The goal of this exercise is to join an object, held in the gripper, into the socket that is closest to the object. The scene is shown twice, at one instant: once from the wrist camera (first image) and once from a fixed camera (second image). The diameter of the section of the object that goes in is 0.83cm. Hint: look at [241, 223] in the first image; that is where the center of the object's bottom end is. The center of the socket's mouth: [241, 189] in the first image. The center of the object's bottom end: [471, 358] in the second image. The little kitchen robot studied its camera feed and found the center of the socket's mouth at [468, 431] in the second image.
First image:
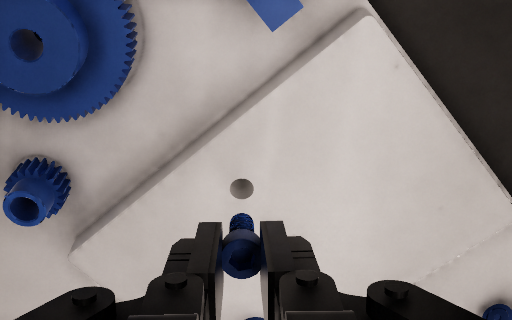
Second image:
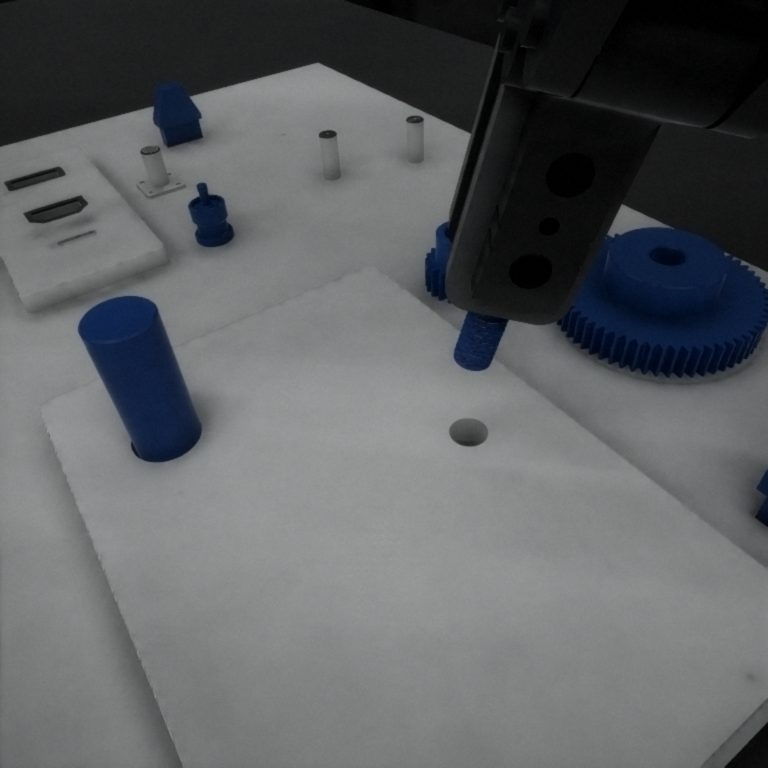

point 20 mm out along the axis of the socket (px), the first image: [241, 218]
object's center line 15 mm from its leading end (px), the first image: [241, 241]
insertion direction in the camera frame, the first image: [-0.02, -0.46, 0.89]
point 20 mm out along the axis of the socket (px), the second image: [472, 369]
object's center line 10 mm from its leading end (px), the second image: [484, 321]
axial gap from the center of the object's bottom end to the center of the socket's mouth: 0.0231 m
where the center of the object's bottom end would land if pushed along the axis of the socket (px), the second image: [467, 431]
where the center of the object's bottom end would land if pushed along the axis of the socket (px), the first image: [241, 189]
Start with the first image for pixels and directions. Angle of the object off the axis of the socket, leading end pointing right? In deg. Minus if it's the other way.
0
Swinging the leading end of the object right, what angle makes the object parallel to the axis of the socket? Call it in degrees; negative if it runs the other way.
0
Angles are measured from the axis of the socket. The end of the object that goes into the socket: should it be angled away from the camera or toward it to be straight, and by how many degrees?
Toward the camera, 12°
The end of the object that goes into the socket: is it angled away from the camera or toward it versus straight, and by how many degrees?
Away from the camera, 12°
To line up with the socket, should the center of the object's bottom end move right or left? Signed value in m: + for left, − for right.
0.0000
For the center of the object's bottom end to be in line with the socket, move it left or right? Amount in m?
0.0000 m
